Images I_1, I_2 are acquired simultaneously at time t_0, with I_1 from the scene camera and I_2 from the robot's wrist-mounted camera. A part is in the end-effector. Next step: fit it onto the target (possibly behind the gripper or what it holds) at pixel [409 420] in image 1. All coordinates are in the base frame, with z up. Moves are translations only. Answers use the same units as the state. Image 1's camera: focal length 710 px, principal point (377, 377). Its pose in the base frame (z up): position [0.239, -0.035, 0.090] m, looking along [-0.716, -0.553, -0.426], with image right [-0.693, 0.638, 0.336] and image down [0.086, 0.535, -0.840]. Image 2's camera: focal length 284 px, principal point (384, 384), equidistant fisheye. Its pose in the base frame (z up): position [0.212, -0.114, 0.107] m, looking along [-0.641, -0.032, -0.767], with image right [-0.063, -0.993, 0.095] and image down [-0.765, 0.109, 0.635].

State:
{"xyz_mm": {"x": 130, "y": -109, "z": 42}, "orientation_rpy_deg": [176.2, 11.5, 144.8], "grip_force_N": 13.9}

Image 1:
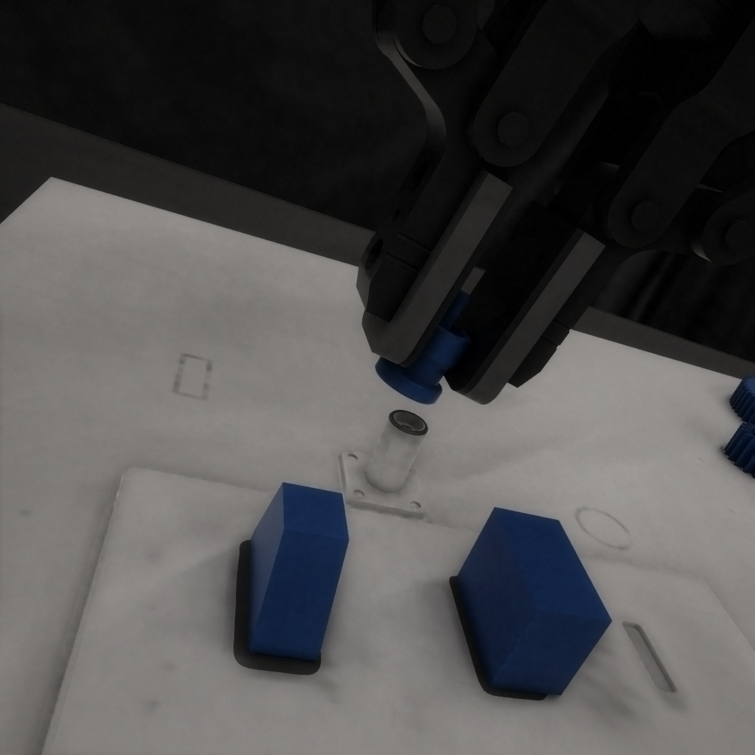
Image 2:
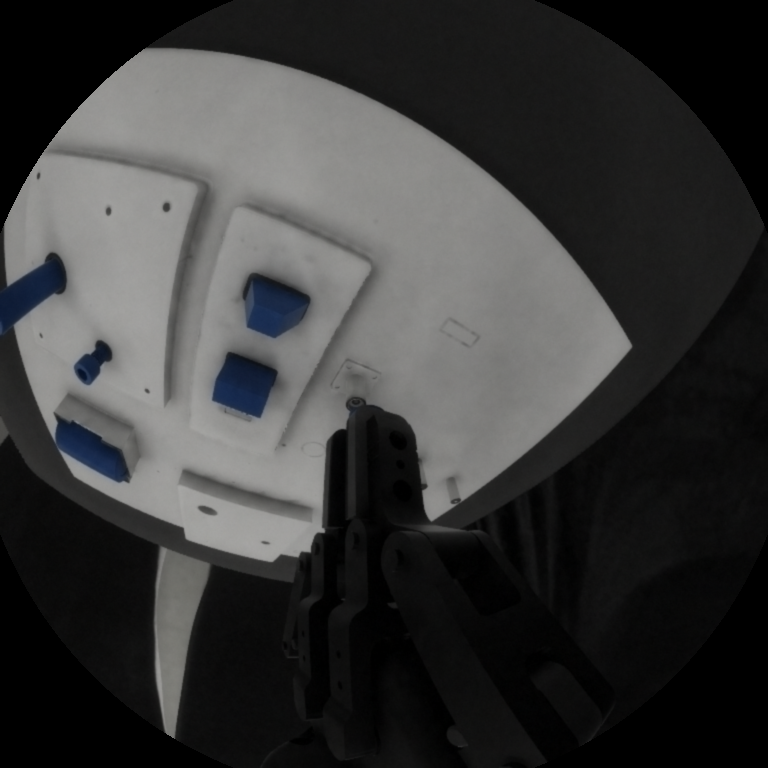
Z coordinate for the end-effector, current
42 mm

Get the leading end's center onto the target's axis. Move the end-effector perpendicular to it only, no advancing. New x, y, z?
{"x": 130, "y": -105, "z": 42}
